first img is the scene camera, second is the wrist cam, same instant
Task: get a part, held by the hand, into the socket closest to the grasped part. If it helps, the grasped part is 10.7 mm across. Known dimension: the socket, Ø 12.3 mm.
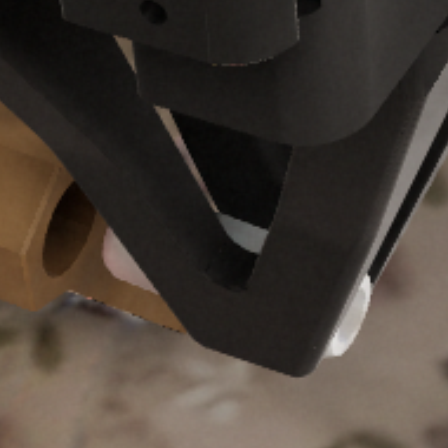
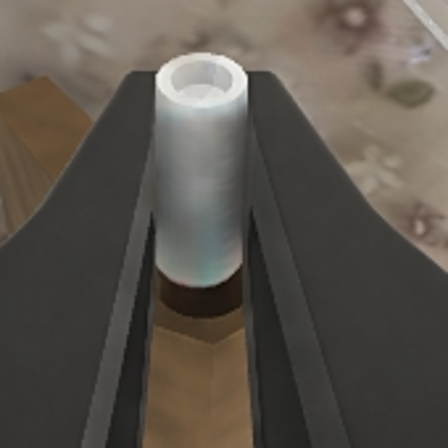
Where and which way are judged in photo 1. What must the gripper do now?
Shift the part 1.8 mm down in the image and 1.1 mm away from the camera. Then push it straight in.
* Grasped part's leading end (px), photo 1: (123, 228)
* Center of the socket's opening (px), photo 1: (70, 226)
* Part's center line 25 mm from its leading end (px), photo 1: (324, 305)
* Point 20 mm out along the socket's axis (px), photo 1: (228, 285)
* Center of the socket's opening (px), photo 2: (203, 281)
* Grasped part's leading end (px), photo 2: (197, 259)
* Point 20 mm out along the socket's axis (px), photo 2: (205, 169)
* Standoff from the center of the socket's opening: 6.5 mm
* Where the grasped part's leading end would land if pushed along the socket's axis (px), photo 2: (197, 292)
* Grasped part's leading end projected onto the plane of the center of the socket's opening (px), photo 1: (72, 209)
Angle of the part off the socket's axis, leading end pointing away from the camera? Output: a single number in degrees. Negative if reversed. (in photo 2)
0
